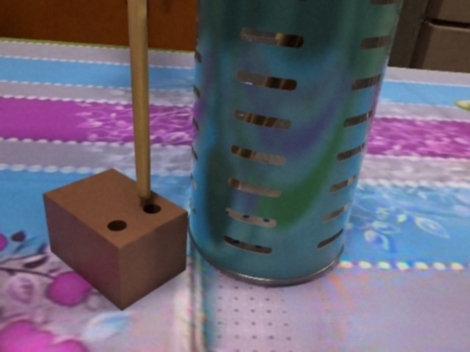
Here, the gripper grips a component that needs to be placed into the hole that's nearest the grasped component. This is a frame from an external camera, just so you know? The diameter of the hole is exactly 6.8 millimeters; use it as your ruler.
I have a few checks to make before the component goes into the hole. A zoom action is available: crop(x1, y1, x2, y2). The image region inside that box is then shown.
crop(80, 140, 190, 250)
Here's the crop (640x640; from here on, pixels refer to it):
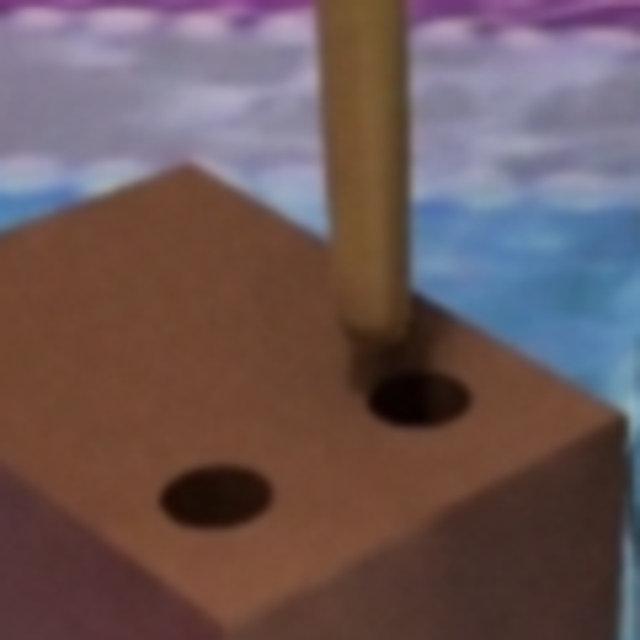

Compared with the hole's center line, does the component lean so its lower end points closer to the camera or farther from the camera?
Closer

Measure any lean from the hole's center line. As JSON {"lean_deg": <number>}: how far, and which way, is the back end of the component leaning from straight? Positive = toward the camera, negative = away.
{"lean_deg": -13}

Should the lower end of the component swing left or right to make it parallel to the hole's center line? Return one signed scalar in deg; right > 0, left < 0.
-1

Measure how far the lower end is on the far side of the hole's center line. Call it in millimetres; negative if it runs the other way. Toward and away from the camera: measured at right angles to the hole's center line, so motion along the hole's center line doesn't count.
0.9

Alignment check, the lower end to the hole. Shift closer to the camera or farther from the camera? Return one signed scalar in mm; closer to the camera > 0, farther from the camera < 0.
0.9

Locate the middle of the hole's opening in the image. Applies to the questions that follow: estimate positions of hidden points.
[419, 399]

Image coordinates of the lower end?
[373, 344]

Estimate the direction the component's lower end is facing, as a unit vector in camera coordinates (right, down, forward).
[-0.02, 0.96, 0.27]
